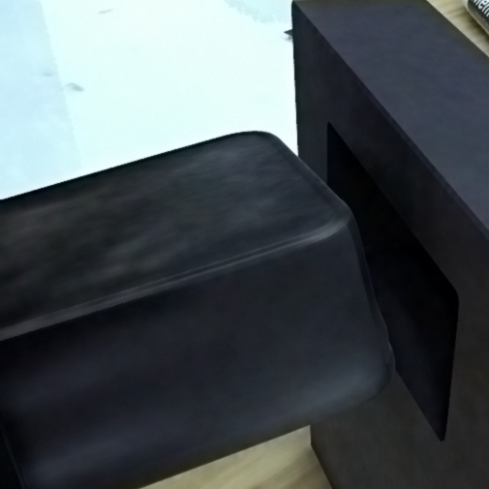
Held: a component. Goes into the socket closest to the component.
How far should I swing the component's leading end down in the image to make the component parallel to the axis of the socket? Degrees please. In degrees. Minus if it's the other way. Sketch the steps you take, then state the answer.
Leading end at [337, 245]
50 mm back along its center line: [27, 348]
If it were straight, that would be at [5, 301]
The difference has a component of 50.0 px down in the image
At about 7.04 px/mm, that's 50.0 / 7.04 = 7.1 mm
Its back end leans asin(7.1 / 50) = 8° that way, so its leading end points up in the image
Final answer: 8
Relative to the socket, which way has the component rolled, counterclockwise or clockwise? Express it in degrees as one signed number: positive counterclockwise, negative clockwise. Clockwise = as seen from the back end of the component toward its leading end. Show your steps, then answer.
Across its leading end, its midline runs from [317, 164] to [356, 315]
Matched to the socket, that would run from [323, 172] to [350, 307]
So it's rolled about 12° counterclockwise
Final answer: 12
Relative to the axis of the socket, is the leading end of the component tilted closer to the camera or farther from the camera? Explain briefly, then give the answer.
If it were straight, the component would be seen about 73° from end-on
It's seen about 78° from end-on
Its back end leans 78 - 73 = 5° farther from the camera, so its leading end points closer to the camera
Final answer: closer
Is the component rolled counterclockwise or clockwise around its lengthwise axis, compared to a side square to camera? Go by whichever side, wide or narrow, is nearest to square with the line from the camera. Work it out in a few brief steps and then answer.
Across its leading end, its midline runs from [317, 164] to [356, 315]
Square to the camera, that would run from [307, 161] to [366, 323]
So it's rolled about 26° clockwise
Final answer: clockwise
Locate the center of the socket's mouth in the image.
[382, 276]
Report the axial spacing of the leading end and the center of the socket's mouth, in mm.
6.4
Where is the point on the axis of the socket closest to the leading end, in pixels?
[347, 282]
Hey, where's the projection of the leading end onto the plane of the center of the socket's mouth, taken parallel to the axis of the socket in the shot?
[373, 238]
